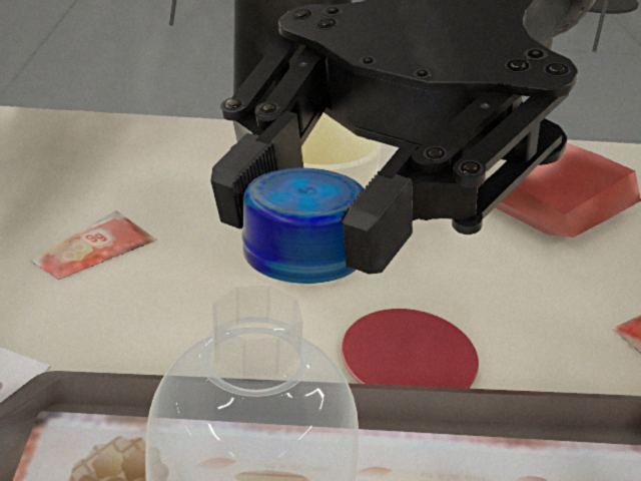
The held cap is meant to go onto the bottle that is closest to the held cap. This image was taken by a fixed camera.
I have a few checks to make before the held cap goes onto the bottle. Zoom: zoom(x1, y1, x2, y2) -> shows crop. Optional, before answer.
zoom(160, 180, 430, 450)
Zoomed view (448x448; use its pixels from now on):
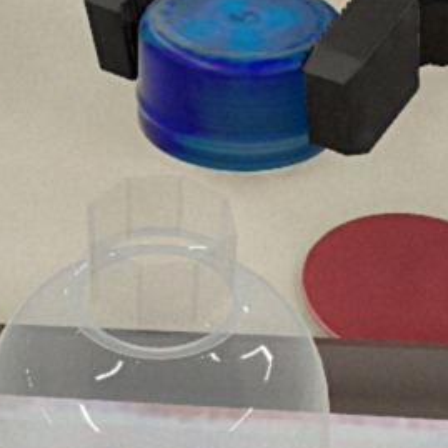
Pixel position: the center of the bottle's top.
x=160, y=220
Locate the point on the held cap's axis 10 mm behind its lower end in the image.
x=241, y=60
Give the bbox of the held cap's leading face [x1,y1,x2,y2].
[137, 69, 341, 173]
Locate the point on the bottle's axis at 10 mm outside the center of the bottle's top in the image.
x=162, y=172
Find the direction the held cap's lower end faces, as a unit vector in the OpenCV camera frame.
[-0.04, 0.87, 0.49]
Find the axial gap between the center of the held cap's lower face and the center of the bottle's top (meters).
0.0253
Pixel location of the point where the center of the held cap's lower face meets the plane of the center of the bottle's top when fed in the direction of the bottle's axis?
x=231, y=243
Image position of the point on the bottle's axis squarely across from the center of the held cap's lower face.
x=164, y=95
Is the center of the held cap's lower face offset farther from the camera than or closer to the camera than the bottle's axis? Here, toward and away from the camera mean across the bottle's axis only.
closer
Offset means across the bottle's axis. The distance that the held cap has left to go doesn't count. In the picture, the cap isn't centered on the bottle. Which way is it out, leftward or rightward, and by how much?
Rightward, 11.8 mm
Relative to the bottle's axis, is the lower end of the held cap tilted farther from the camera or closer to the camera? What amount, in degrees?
5° closer
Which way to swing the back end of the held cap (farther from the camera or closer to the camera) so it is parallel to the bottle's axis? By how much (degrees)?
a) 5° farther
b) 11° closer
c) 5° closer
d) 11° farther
c
